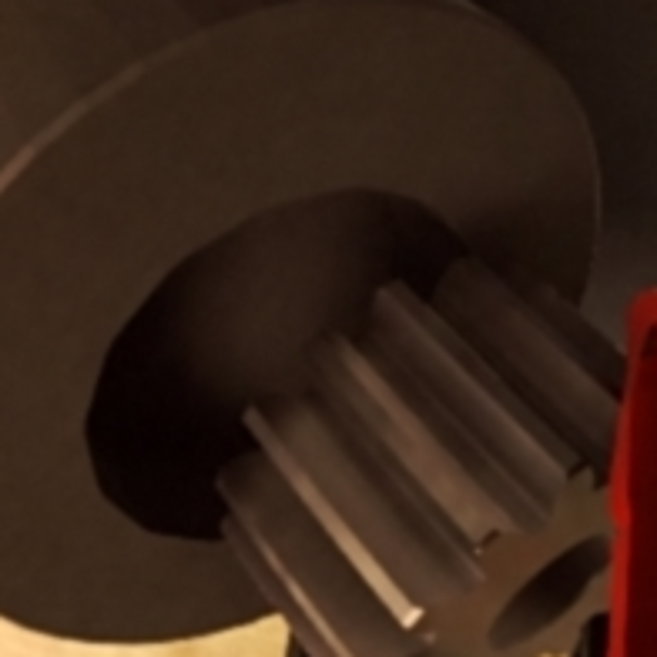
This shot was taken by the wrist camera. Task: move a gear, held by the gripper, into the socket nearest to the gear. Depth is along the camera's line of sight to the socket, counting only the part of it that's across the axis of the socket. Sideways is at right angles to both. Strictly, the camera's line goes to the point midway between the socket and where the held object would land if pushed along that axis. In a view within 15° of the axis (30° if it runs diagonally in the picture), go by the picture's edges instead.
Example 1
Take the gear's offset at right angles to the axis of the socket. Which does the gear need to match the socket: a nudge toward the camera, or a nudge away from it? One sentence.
It needs a nudge toward the camera.

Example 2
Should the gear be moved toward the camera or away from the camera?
toward the camera

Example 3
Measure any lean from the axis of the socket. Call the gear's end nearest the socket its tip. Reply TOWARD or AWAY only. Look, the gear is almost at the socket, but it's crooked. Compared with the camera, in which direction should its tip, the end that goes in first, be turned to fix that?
AWAY

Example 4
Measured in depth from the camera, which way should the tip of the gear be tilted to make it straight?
Away from the camera
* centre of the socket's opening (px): [296, 382]
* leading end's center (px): [394, 420]
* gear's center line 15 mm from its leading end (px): [484, 519]
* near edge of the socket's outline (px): [186, 256]
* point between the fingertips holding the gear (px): [515, 472]
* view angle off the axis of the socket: 51°
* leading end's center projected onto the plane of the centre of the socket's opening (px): [378, 402]
